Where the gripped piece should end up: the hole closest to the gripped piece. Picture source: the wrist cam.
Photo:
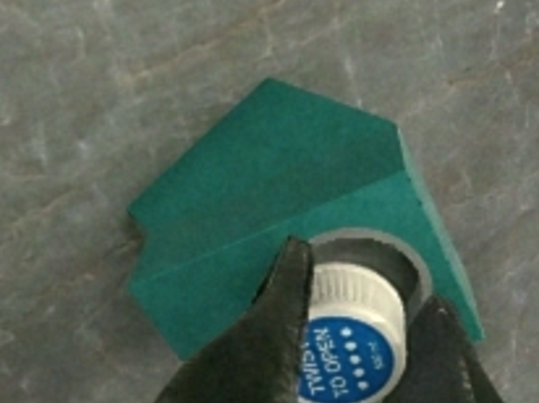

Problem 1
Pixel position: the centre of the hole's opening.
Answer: [353, 296]
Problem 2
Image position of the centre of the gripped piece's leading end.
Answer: [336, 319]
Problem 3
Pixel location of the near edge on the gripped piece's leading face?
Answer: [334, 262]
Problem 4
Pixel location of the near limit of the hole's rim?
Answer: [352, 237]
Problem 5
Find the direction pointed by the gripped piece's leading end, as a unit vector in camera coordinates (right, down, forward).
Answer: [0.03, -0.43, 0.90]
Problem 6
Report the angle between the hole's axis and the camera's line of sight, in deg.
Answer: 35°
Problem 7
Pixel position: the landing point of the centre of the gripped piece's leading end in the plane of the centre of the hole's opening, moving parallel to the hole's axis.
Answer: [336, 288]
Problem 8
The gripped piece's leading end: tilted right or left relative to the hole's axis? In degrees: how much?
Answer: Right, 1°
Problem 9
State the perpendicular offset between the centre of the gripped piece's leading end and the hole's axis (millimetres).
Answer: 4.9 mm
